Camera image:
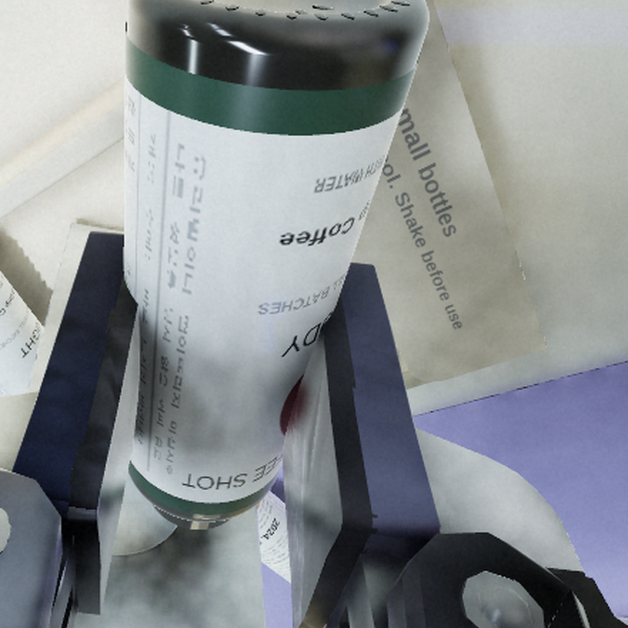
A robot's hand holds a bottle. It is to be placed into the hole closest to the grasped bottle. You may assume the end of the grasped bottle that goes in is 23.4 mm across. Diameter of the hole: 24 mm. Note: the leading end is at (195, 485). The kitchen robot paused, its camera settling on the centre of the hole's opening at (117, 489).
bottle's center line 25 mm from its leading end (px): (213, 380)
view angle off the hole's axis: 32°
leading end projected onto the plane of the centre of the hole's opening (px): (186, 507)
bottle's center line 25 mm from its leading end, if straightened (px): (236, 383)

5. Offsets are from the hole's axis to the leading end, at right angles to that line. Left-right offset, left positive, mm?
-12 mm

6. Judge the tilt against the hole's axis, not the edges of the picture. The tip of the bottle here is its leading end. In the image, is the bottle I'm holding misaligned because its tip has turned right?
Yes

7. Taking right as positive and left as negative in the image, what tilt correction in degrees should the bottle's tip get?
-7°
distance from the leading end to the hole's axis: 12 mm
